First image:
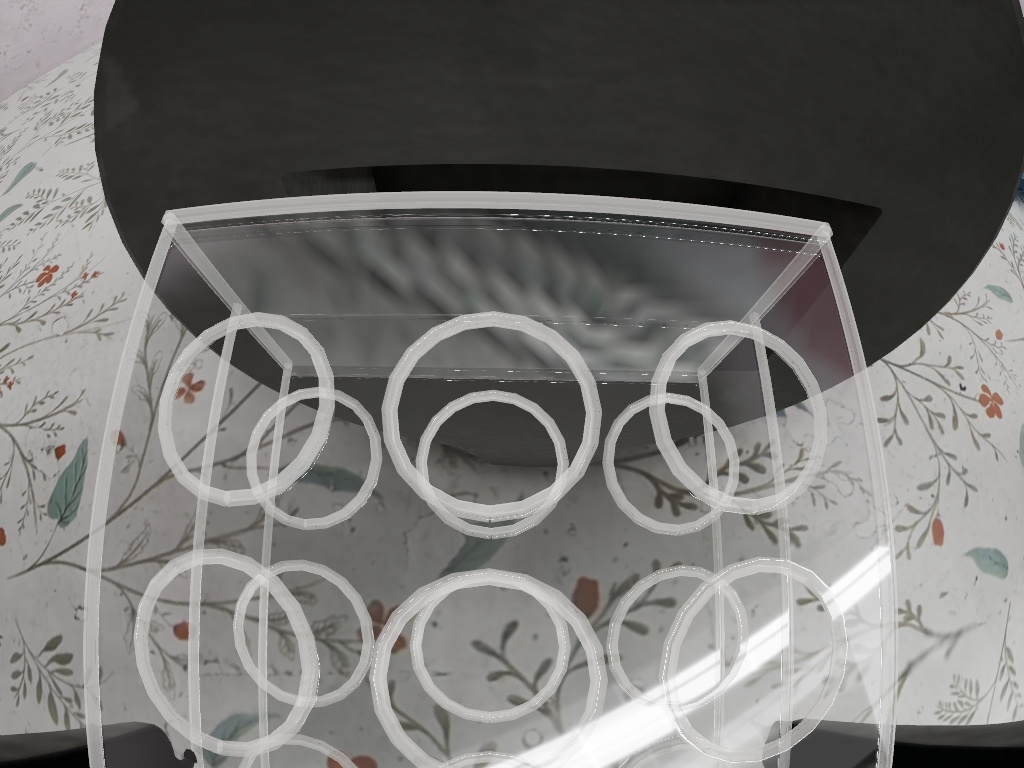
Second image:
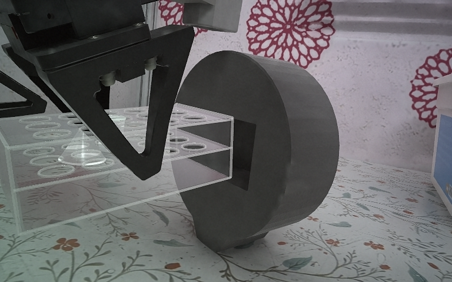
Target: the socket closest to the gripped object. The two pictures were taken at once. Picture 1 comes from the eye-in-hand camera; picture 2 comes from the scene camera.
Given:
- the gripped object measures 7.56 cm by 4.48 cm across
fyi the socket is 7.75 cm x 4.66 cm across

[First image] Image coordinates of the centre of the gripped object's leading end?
(495, 300)
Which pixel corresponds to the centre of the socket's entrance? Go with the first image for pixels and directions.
(587, 291)
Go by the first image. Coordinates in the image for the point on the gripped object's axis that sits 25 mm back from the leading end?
(491, 487)
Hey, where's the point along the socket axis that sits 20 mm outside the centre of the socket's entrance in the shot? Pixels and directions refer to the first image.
(598, 418)
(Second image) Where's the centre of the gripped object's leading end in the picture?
(201, 137)
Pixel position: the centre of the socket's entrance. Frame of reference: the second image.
(216, 145)
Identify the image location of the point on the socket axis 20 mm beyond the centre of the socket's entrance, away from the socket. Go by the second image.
(194, 146)
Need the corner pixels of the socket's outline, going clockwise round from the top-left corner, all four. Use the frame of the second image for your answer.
(191, 108), (256, 124), (247, 191), (186, 162)
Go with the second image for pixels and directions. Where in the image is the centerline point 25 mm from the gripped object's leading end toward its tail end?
(173, 141)
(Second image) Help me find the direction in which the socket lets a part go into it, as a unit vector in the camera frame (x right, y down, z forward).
[0.77, -0.03, 0.64]
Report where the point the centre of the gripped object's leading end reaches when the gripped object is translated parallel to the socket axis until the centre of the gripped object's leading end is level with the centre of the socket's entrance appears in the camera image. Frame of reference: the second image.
(206, 137)
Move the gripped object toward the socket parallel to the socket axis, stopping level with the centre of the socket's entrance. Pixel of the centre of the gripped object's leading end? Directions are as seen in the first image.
(495, 273)
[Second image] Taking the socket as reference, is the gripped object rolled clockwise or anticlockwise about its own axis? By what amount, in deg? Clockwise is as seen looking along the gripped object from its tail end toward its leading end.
0°
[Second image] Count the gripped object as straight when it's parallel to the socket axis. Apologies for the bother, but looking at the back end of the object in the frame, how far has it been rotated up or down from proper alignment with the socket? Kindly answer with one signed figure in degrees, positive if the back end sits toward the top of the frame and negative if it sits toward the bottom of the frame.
-6°
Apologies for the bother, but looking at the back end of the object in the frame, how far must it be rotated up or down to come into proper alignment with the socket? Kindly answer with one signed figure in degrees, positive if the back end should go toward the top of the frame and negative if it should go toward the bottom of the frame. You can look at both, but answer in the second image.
+6°
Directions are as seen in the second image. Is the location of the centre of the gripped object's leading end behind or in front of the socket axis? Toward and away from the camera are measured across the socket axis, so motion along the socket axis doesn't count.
Behind
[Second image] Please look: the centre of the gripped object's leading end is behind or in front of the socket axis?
Behind
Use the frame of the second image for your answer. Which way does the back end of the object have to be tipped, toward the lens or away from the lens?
Toward the lens
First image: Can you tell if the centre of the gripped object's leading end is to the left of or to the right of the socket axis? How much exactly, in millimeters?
12.9 mm left
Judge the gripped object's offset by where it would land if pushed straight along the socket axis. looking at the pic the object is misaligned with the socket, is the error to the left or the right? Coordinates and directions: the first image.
to the left
